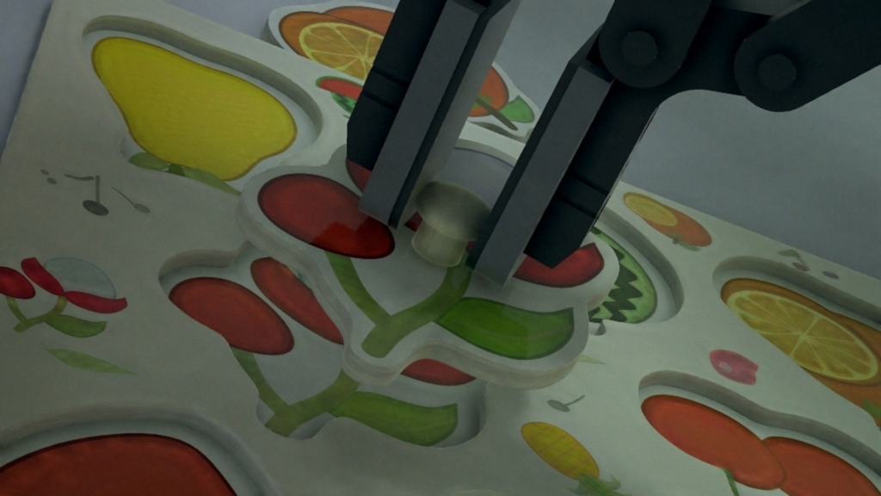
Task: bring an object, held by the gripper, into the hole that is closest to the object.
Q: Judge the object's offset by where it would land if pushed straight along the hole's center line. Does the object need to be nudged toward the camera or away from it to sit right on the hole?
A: Away from it
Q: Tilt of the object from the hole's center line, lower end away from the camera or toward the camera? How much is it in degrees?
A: away, 4.2°
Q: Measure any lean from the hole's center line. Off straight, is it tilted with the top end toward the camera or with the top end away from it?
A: Top toward
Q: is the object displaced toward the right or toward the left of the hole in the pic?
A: toward the right
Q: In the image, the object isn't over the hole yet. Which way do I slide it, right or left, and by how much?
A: Left, 8 mm
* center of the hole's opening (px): (353, 333)
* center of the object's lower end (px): (441, 266)
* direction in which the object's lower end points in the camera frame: [-0.38, 0.79, 0.49]
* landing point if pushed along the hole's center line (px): (379, 393)
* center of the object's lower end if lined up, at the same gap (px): (412, 209)
